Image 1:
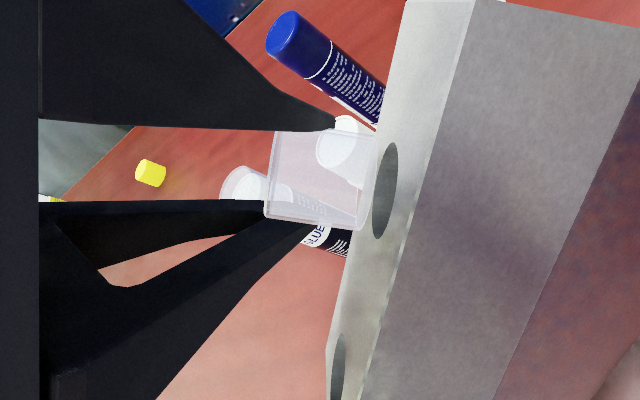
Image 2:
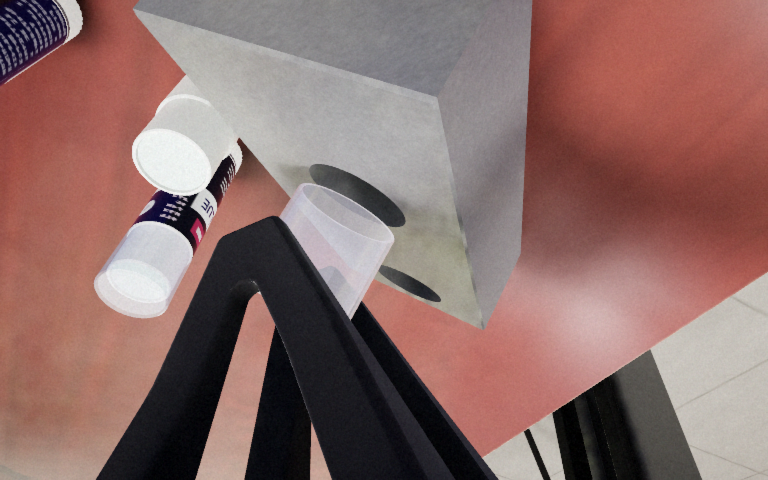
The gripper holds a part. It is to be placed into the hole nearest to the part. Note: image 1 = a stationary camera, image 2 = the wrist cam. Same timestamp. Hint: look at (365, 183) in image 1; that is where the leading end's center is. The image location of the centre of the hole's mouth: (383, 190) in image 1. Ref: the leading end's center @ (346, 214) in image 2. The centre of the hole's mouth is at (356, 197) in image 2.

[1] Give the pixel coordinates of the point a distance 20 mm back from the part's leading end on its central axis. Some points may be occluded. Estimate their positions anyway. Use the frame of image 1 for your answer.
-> (289, 171)

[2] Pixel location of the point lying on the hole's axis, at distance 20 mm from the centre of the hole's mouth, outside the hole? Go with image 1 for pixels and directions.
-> (309, 178)

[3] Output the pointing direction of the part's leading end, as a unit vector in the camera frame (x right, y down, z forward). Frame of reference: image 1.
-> [0.99, 0.15, 0.07]

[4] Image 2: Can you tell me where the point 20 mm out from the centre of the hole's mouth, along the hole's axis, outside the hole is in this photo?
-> (313, 270)

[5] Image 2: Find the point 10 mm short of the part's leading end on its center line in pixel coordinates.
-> (324, 251)

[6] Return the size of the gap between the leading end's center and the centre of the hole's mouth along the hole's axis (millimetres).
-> 5.3 mm

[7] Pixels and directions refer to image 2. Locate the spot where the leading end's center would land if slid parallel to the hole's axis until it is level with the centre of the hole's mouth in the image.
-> (357, 195)

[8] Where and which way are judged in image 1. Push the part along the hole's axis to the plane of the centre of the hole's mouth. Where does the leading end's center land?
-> (385, 186)

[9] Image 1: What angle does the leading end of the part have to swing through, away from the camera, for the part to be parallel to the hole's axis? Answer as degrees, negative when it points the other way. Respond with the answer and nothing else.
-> 0.3

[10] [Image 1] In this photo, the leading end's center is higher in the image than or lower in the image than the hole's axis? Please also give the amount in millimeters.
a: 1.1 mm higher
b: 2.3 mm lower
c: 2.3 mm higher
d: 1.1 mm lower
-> a

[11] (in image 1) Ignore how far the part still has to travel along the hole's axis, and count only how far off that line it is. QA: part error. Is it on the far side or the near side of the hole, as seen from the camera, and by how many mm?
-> Near side, 1.2 mm
